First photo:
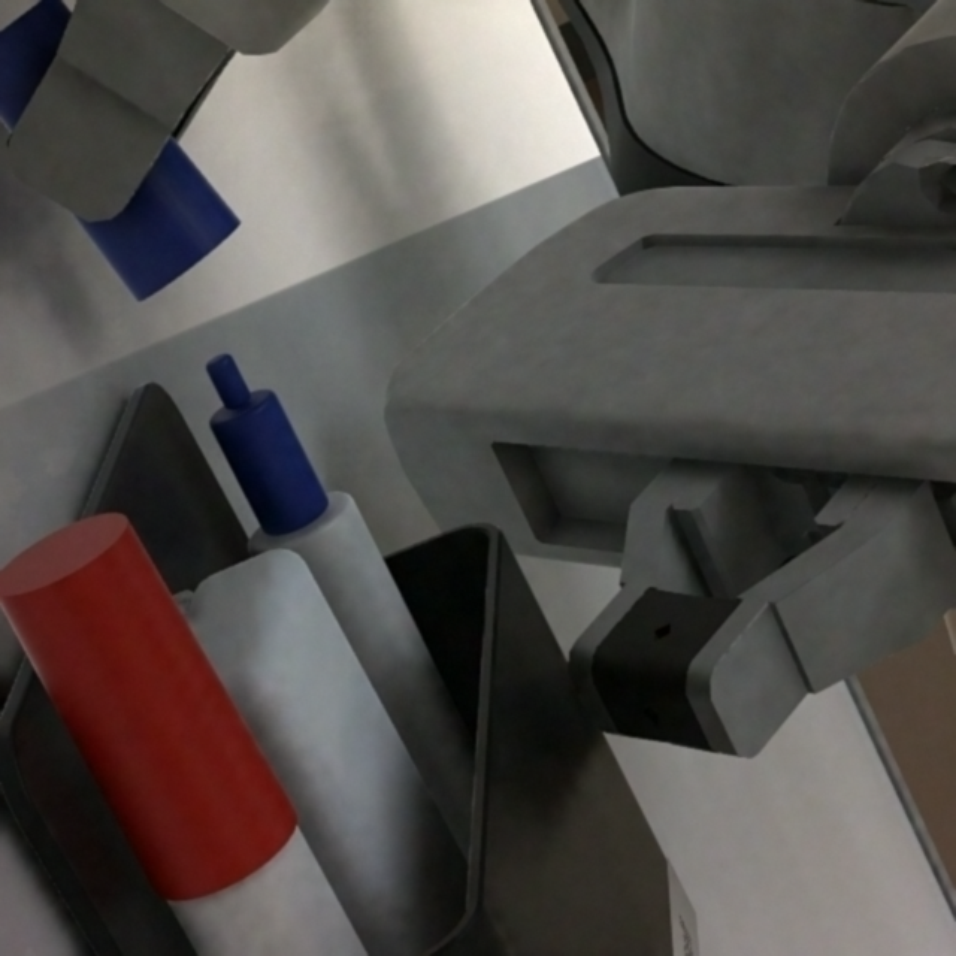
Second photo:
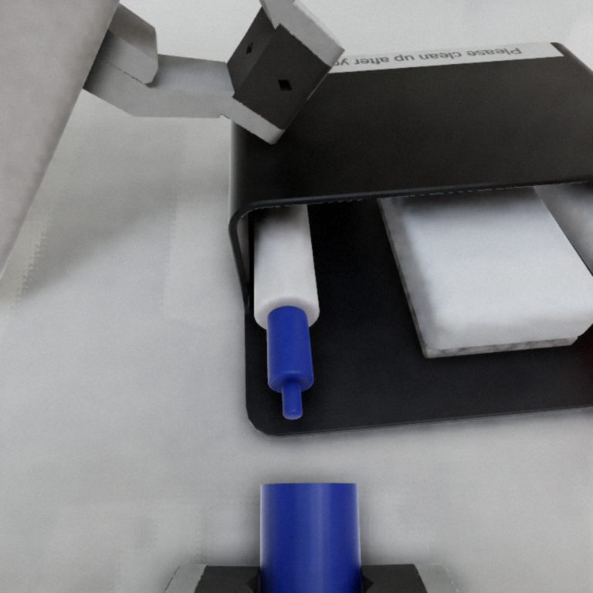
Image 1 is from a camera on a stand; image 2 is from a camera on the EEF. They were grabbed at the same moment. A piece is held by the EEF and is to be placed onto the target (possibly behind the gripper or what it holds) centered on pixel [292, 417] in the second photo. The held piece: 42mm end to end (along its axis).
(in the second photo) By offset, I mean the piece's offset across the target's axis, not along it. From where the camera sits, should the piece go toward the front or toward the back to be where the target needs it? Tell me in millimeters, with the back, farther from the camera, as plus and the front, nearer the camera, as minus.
+3.7 mm

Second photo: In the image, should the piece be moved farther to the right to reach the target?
No

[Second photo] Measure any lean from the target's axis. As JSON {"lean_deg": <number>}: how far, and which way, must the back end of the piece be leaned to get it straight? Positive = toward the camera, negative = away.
{"lean_deg": 12}

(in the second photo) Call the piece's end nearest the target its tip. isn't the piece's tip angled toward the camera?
yes

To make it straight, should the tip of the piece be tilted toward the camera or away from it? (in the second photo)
The tip should be tilted 12° away from the camera.

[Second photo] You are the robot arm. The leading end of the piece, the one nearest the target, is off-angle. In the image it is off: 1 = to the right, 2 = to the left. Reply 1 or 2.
1

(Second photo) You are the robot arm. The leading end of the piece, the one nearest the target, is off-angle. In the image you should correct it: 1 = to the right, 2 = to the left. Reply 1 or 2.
2
